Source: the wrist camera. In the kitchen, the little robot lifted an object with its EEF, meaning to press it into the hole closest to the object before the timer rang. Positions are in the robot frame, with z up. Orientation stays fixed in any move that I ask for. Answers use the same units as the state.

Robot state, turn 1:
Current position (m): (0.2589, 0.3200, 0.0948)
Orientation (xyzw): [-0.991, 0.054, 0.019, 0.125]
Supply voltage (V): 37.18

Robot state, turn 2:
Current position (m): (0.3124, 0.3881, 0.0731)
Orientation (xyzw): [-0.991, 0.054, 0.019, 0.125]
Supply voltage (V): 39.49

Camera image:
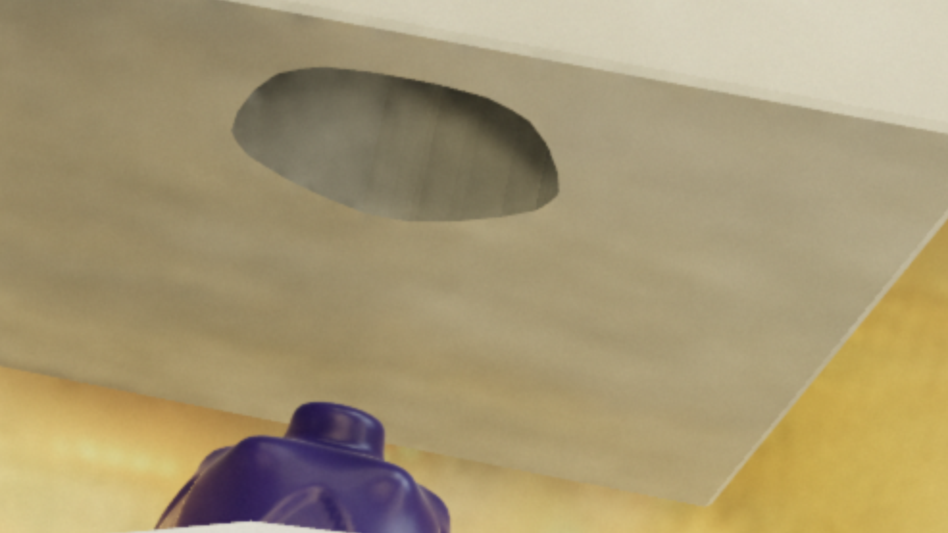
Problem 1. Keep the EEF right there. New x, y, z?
(0.3124, 0.3881, 0.0731)

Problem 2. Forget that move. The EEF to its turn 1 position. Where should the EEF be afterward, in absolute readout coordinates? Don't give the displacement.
(0.2589, 0.3200, 0.0948)
